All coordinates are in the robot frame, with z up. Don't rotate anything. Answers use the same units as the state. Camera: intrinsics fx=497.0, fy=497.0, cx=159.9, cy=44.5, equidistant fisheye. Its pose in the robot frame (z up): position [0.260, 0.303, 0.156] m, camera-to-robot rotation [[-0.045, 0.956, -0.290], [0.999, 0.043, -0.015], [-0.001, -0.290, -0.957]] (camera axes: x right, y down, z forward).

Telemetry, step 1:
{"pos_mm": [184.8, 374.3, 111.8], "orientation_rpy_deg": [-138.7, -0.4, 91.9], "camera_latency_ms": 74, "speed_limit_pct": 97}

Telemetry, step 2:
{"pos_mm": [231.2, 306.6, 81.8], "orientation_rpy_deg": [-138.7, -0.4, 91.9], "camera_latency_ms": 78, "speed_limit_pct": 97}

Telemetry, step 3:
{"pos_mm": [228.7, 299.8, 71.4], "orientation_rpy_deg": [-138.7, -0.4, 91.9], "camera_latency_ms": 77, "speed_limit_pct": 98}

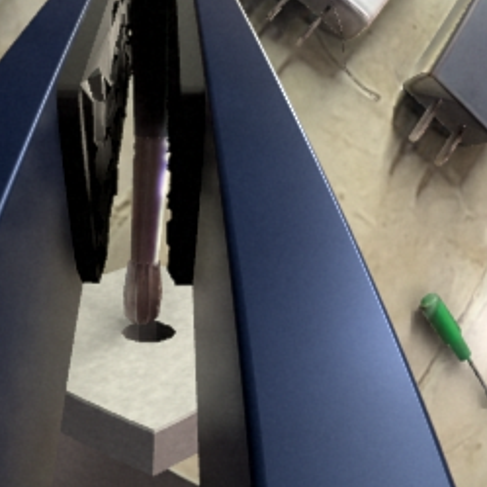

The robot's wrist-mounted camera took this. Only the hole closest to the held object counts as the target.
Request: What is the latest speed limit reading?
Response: 98%
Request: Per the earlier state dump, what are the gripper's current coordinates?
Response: [228.7, 299.8, 71.4]
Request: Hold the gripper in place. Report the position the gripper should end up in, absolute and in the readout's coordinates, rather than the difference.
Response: [228.7, 299.8, 71.4]
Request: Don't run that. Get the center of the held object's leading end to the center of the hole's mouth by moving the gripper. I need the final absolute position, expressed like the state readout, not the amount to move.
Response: [230.5, 301.4, 72.7]
